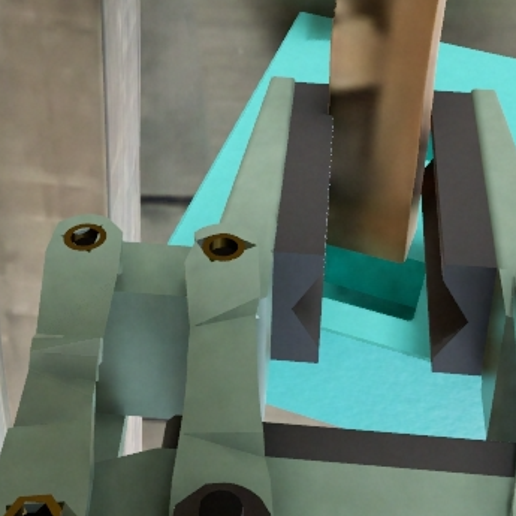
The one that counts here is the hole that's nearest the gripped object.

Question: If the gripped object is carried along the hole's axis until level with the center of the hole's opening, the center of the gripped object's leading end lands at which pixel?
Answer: (367, 266)
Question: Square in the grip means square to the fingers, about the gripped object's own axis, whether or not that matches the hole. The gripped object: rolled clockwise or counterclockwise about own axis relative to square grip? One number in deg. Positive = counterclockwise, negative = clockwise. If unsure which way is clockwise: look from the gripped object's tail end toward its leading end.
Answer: -16
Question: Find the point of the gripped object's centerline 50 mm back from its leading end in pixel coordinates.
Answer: (390, 29)
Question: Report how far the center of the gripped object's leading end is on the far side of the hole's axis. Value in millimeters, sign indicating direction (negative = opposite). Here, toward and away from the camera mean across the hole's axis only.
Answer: 2.7
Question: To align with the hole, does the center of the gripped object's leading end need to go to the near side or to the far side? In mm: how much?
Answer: Near side, 2.7 mm
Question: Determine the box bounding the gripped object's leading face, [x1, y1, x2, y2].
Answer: [323, 210, 417, 268]
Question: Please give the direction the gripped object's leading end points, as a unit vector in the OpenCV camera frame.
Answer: [-0.01, 0.82, 0.57]
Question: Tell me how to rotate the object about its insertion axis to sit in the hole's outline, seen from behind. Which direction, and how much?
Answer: Counterclockwise, 2 degrees
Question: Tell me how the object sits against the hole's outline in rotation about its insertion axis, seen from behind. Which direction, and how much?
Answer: Clockwise, 2 degrees
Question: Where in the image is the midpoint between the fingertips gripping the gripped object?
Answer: (378, 140)
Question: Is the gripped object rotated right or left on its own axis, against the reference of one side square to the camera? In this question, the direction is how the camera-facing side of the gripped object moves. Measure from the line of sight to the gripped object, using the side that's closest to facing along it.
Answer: Left
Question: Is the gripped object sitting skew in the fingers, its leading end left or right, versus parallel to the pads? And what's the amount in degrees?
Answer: 0°
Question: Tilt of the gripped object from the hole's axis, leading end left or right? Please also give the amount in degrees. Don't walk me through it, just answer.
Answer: Right, 1°
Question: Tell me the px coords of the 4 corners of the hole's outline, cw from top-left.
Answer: (325, 234), (429, 262), (412, 322), (301, 291)
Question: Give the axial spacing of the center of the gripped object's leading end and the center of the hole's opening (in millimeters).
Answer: 7.9 mm
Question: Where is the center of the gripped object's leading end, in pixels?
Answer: (370, 238)
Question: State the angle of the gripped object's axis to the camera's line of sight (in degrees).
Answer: 45°
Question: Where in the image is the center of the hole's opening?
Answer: (366, 276)
